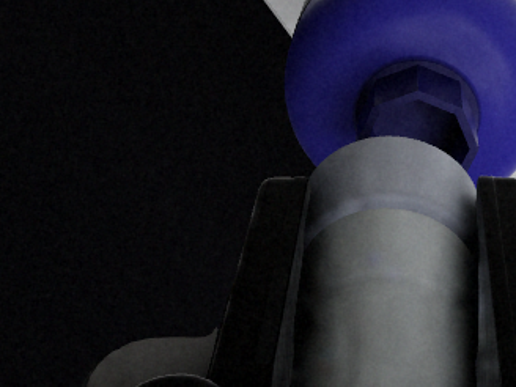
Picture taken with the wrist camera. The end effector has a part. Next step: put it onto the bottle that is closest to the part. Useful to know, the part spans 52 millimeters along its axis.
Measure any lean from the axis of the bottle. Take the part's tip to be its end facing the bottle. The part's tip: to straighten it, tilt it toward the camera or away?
Away, by 5°.

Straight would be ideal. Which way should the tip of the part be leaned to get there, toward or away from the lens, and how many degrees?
Away from the lens, 5°

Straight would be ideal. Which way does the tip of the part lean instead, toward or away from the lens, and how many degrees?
Toward the lens, 5°

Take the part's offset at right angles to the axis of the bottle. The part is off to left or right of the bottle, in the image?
Left

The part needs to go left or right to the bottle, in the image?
Right
